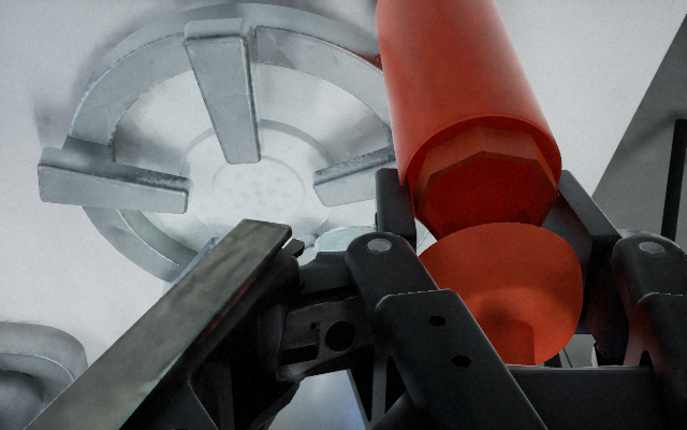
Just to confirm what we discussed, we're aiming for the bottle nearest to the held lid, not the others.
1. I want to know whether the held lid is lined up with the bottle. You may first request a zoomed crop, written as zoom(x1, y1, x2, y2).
zoom(290, 50, 600, 360)
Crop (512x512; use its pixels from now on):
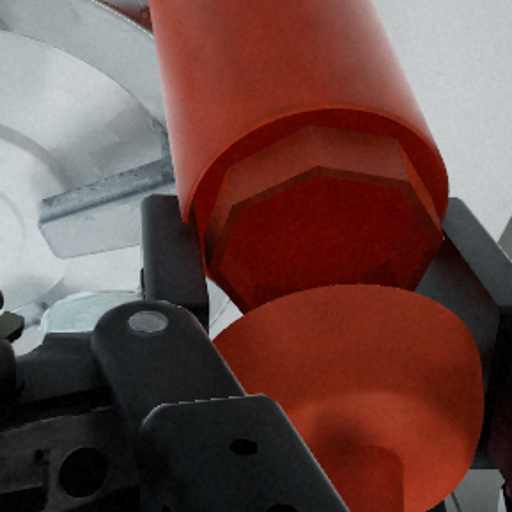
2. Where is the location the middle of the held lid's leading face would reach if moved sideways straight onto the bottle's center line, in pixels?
(340,339)
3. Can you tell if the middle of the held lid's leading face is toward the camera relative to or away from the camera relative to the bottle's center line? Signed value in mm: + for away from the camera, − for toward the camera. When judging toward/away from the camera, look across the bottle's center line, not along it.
8.0
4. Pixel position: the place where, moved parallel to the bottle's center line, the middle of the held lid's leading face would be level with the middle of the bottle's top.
(315,300)
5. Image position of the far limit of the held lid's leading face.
(347,468)
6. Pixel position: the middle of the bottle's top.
(323,255)
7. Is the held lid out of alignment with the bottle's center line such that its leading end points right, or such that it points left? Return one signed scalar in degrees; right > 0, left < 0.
-0.7
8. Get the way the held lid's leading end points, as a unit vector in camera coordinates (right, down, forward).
[-0.01, -0.70, 0.71]
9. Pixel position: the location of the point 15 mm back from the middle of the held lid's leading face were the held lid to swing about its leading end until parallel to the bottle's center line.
(349,487)
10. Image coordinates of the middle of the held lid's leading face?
(331,384)
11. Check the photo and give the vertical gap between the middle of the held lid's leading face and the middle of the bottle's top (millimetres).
14.1 mm
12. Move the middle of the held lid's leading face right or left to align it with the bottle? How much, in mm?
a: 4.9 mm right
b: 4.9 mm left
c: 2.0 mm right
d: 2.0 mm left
c
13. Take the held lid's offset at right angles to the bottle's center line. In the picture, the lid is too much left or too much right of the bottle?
Too much left
